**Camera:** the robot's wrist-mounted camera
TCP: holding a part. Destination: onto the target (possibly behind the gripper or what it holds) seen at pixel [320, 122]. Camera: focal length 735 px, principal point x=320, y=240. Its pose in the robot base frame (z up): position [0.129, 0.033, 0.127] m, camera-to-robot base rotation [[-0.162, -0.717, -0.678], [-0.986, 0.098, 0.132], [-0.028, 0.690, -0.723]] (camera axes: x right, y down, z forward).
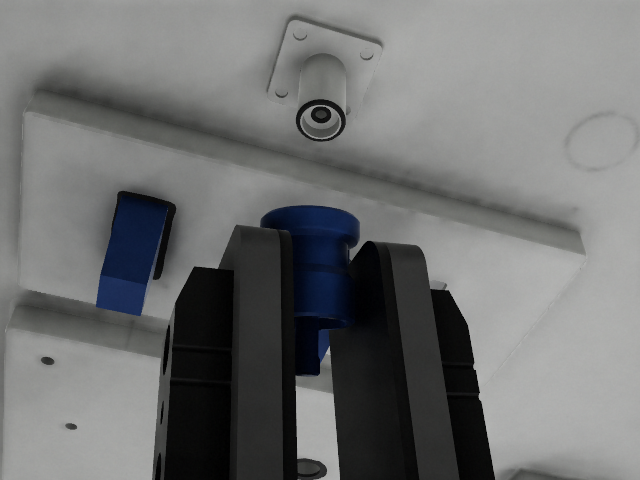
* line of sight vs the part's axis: 72.7°
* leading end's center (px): x=310, y=220
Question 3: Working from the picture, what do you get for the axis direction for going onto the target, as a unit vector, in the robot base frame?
[0.00, 0.00, -1.00]
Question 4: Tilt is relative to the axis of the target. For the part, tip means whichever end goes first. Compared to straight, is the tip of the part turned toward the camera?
Yes
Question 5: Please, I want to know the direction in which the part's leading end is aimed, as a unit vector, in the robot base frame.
[0.50, -0.08, -0.86]
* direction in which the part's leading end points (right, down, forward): [0.02, -0.96, 0.27]
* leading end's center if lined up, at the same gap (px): x=316, y=219
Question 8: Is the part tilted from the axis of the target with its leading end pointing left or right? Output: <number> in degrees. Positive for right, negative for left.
-1.3
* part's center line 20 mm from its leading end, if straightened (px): x=304, y=328
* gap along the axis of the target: 24.2 mm
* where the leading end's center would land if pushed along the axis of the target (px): x=315, y=123
